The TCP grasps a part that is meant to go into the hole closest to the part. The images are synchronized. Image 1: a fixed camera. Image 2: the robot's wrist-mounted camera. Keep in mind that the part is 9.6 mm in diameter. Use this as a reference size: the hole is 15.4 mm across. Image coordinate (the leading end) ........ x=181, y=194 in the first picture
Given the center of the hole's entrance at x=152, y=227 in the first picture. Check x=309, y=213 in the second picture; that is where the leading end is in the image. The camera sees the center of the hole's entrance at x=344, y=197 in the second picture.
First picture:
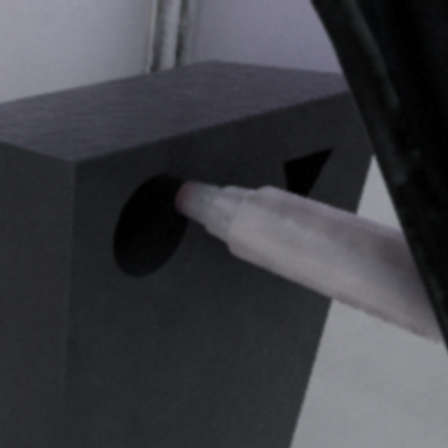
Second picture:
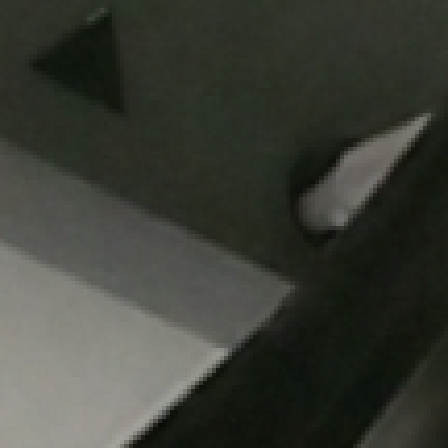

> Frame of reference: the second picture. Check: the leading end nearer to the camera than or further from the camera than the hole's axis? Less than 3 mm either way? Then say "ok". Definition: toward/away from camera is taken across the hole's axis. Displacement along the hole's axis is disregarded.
Nearer
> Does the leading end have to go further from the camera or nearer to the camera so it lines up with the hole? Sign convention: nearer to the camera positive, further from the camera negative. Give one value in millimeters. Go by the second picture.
-6
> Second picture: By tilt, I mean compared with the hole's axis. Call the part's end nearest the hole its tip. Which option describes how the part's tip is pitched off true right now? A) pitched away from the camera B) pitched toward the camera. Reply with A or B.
B
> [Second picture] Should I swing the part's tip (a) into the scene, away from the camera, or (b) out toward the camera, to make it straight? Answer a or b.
a
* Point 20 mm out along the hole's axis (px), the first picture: x=271, y=269
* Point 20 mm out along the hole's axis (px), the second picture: x=439, y=162
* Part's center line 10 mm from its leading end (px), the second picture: x=357, y=194
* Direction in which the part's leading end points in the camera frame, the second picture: [-0.55, 0.29, 0.78]
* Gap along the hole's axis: 1 mm
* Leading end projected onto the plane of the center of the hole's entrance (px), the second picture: x=305, y=215
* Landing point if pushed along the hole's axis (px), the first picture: x=176, y=192
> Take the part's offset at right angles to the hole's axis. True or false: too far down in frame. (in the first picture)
False
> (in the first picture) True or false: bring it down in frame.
True
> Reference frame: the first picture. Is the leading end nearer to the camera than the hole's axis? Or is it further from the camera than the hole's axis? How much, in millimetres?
Further, 2 mm
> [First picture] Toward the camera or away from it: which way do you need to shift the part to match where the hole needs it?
Toward
